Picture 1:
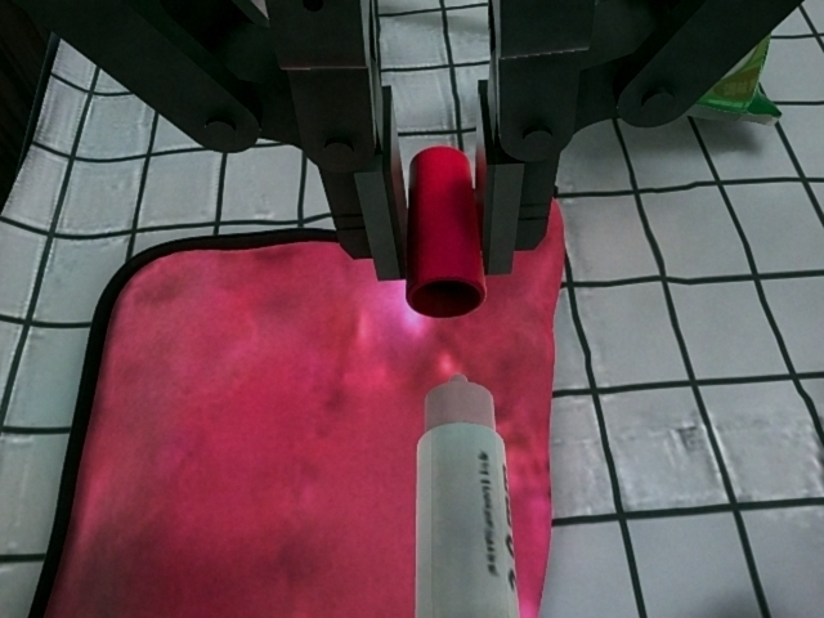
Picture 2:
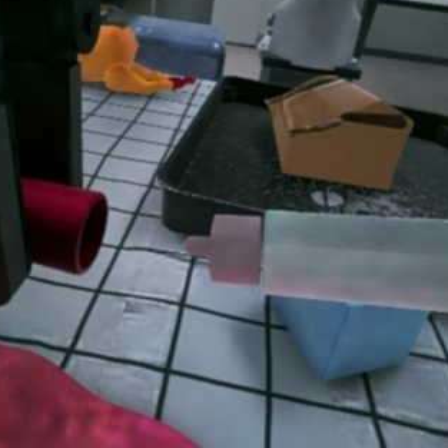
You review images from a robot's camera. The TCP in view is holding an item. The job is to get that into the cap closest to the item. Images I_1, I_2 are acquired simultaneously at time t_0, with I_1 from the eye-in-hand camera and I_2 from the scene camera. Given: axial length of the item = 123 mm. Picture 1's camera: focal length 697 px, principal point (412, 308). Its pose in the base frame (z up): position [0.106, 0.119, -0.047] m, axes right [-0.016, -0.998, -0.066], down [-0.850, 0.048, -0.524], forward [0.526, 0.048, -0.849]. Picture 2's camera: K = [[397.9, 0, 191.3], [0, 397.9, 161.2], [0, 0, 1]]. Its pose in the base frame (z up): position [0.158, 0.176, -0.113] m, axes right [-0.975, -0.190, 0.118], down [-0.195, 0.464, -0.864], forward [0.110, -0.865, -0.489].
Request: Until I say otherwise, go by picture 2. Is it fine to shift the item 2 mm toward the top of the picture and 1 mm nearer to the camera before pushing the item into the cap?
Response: Not yet. That move goes the wrong way. Swing the item's rear end 8° toward the bottom of the picture and 8° further from the camera, pivoting on its leading end. Move the item 2 mm toward the bottom of the picture and 1 mm nearer to the camera. Then push it straight in.
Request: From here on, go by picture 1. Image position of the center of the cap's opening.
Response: (446, 299)
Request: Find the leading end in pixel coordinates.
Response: (457, 375)
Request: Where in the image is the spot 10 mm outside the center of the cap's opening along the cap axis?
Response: (448, 342)
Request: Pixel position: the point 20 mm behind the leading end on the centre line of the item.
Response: (461, 469)
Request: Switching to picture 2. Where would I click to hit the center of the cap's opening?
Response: (93, 233)
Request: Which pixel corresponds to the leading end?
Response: (183, 244)
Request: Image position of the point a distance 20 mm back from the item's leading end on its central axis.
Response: (290, 253)
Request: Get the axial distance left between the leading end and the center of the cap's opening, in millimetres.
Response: 18 mm
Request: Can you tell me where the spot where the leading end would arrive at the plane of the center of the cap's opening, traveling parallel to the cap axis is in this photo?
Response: (96, 225)
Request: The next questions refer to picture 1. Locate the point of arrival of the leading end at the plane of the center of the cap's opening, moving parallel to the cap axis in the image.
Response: (453, 296)
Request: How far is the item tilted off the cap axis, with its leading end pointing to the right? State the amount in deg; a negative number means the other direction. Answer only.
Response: 1
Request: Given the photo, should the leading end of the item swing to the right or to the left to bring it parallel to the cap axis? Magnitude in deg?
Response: left, 1°
